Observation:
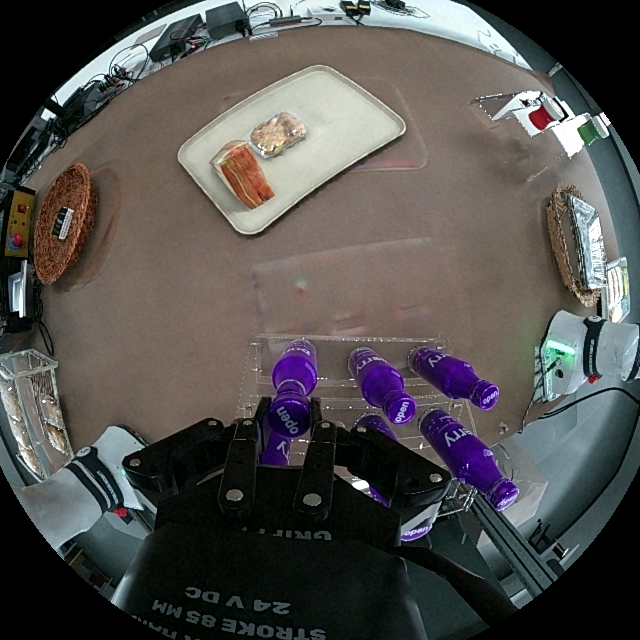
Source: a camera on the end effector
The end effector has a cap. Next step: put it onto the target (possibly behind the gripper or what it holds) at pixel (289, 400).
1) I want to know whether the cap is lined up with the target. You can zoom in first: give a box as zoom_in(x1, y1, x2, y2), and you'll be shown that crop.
zoom_in(260, 330, 360, 430)
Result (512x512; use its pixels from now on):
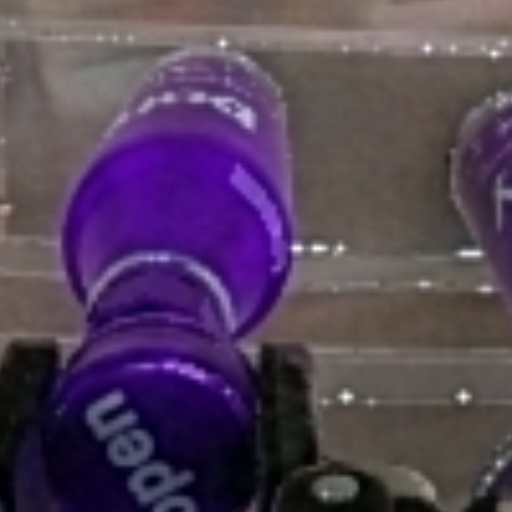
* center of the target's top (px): [149, 363]
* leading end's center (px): [160, 415]
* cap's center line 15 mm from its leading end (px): [152, 453]
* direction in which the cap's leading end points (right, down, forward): [-0.04, 0.05, 1.00]
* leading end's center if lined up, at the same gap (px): [128, 453]
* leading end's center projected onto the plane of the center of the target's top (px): [177, 329]
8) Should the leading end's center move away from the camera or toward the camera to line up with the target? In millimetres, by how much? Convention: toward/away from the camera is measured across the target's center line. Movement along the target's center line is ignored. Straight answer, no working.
away, 7 mm
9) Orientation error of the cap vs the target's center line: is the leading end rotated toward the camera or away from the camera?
away
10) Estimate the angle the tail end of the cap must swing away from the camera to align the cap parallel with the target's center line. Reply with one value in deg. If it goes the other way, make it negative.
+7
